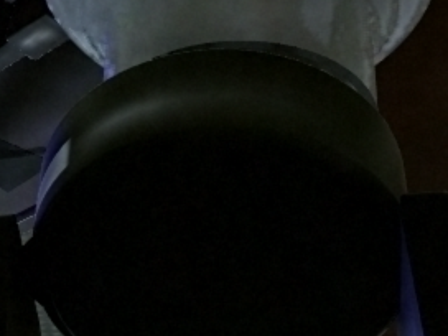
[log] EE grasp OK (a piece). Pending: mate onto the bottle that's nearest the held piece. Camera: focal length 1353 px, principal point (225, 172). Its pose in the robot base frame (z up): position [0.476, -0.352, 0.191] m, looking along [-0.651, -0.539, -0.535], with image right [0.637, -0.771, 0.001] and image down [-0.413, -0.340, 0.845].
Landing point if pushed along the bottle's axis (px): (222, 126)
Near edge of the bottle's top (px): (240, 39)

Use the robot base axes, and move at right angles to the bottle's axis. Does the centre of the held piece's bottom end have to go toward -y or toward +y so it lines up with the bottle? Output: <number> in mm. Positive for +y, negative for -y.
-1.5

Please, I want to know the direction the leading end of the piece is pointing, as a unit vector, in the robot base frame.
[-0.20, -0.15, -0.97]
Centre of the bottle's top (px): (239, 125)

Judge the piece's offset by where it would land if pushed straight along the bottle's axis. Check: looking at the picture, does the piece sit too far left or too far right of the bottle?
Too far left

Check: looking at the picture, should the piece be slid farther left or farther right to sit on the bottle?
Farther right
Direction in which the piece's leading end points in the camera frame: [-0.01, -0.69, 0.73]

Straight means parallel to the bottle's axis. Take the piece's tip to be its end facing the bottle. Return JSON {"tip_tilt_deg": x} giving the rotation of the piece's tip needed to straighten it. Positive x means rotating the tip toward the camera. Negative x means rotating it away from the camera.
{"tip_tilt_deg": 14}

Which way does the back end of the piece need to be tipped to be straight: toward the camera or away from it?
The back end needs to be tipped away from the camera.

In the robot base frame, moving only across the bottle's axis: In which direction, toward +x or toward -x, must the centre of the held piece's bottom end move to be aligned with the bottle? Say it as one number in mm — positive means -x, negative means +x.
-1.3
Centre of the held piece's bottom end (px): (222, 188)
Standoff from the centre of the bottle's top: 8.4 mm

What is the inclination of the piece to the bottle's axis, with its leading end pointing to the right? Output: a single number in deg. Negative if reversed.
-1
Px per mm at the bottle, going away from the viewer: 4.9

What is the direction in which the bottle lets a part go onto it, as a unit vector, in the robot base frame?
[0.00, 0.00, -1.00]
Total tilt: 14°
